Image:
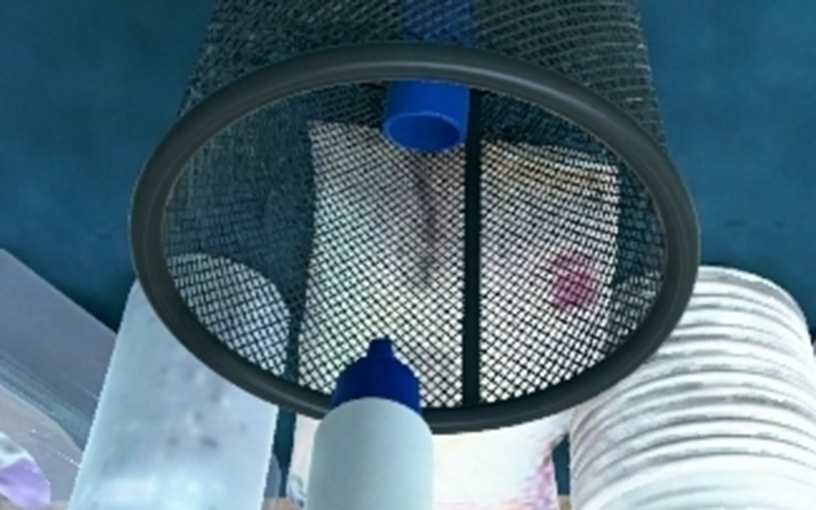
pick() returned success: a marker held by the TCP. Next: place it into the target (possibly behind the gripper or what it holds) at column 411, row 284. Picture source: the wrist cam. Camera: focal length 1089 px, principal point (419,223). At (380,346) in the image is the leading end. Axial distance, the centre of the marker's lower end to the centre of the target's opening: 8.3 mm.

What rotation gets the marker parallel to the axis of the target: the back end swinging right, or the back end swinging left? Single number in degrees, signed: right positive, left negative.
-1
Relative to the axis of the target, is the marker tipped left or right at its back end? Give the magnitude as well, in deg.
1 degree right
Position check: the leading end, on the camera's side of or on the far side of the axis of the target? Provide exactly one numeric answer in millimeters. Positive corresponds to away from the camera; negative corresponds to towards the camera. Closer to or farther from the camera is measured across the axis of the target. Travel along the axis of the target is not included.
5.9
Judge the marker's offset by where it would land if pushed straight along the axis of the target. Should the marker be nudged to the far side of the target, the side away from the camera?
No
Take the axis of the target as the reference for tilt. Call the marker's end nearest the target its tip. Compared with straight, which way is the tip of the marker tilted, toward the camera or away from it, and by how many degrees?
Away from the camera, 17°
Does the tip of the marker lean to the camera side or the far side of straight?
It leans to the far side, by 17°.
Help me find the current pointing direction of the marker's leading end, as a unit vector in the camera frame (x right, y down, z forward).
[0.01, -0.49, 0.87]
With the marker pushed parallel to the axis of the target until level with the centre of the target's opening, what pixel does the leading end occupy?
(384,305)
